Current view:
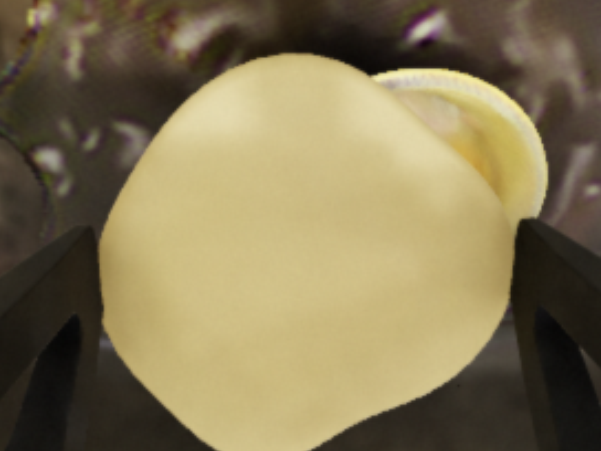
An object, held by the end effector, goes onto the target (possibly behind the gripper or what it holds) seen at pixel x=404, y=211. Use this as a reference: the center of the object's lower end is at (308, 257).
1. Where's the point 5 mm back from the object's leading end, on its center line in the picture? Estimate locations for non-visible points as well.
(308, 274)

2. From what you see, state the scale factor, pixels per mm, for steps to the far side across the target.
4.3

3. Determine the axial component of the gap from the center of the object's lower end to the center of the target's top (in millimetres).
10 mm

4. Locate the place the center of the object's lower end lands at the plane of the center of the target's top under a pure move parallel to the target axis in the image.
(304, 218)

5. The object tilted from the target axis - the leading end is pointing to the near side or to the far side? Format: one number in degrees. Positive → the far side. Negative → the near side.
+11

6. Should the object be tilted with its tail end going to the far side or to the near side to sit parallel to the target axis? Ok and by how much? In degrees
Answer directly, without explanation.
Far side, 11°

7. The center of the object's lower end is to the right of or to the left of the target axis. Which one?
Left

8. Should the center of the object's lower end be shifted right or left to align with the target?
Right

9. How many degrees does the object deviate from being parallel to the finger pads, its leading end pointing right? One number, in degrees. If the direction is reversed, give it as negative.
0

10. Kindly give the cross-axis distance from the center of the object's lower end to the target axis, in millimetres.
18 mm
